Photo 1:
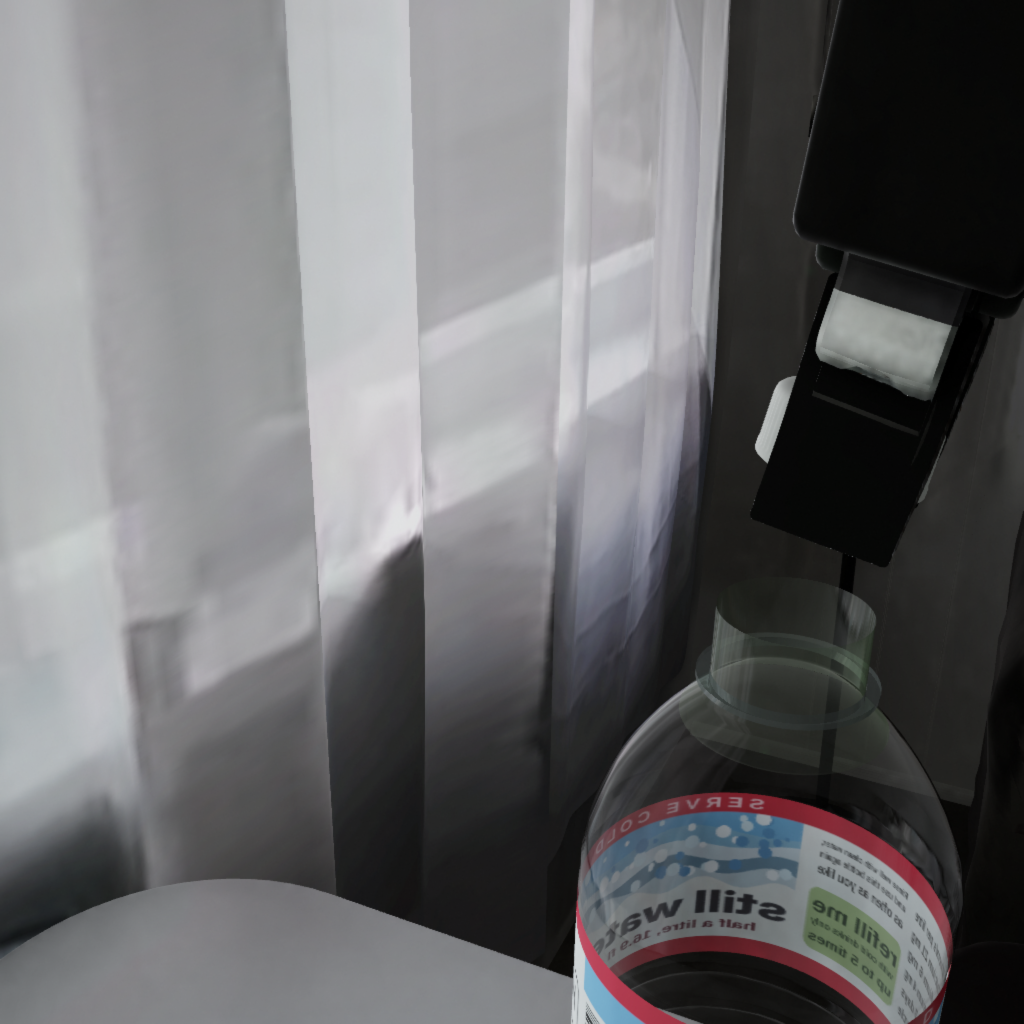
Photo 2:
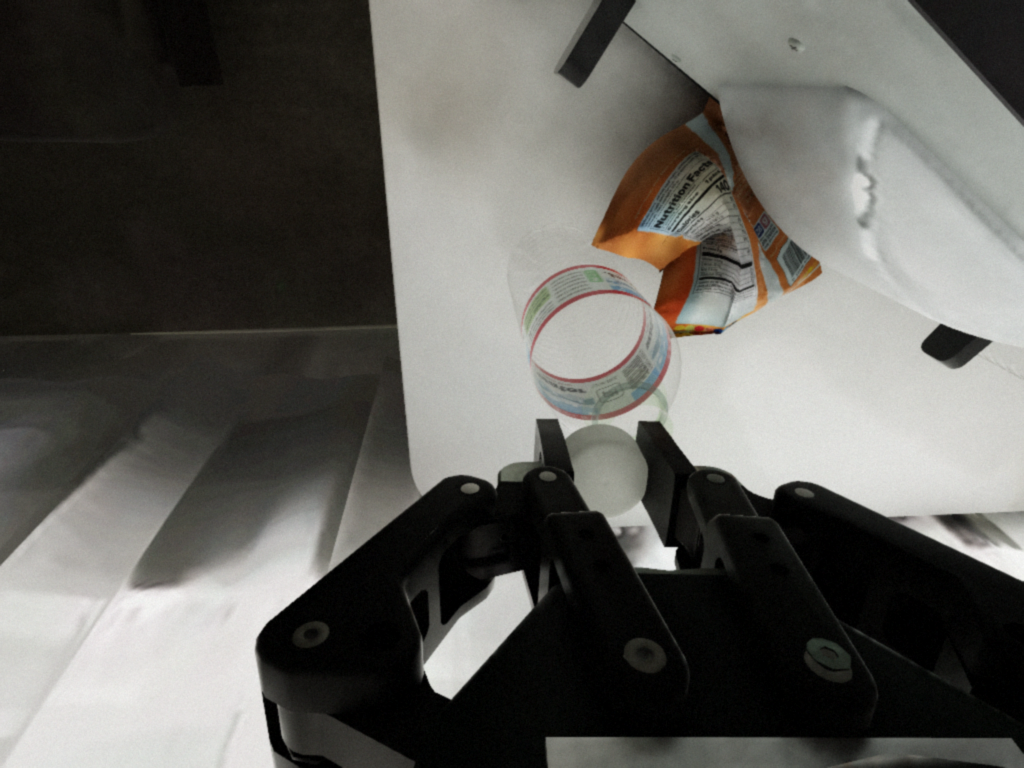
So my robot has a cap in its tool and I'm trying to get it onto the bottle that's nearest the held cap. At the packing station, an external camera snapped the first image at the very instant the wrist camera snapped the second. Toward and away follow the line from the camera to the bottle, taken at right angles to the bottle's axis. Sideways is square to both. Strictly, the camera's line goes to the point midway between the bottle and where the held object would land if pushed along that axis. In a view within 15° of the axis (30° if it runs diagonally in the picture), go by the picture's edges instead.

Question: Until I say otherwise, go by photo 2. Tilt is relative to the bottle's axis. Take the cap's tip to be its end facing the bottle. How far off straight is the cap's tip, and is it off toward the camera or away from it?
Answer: 11°, away from the camera

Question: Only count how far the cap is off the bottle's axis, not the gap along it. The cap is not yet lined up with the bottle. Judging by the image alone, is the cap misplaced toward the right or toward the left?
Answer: Toward the left

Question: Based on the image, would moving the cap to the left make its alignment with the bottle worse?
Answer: Yes

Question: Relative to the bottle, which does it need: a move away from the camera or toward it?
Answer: away

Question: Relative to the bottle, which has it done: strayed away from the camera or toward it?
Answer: toward

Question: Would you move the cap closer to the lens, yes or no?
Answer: No
